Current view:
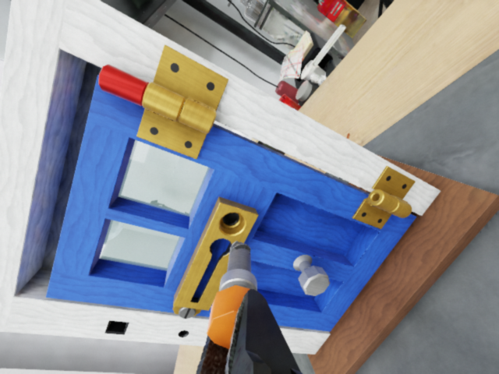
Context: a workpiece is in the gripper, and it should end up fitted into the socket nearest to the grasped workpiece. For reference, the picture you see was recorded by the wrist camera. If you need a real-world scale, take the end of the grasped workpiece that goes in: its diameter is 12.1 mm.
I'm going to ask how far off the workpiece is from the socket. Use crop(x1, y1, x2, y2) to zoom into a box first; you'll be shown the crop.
crop(190, 210, 310, 330)
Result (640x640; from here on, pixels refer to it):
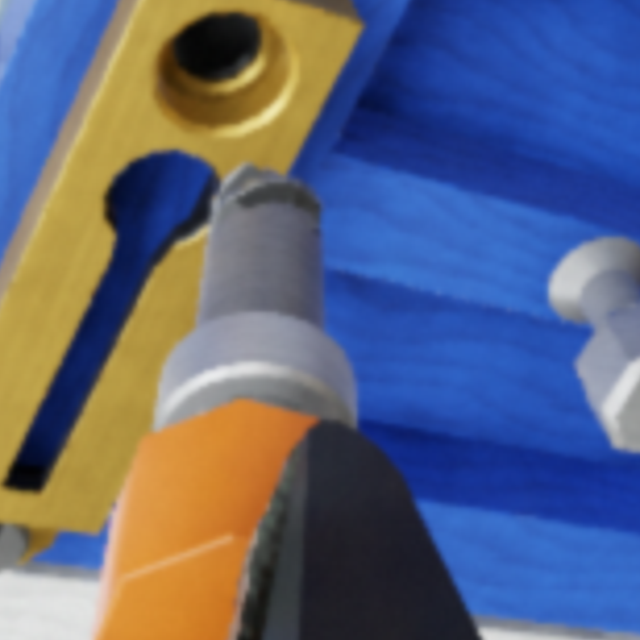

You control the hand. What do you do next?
Tilt the workpiece's rear end 11° right and 5° farther from the camera, pivoting on its leading end. Then guide it straight in.
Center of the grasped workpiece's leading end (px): [267, 175]
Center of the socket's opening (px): [225, 73]
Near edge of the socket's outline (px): [209, 17]
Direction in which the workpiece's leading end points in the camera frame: [-0.01, -0.34, 0.94]
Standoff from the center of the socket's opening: 25.1 mm
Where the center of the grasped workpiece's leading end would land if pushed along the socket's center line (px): [234, 58]
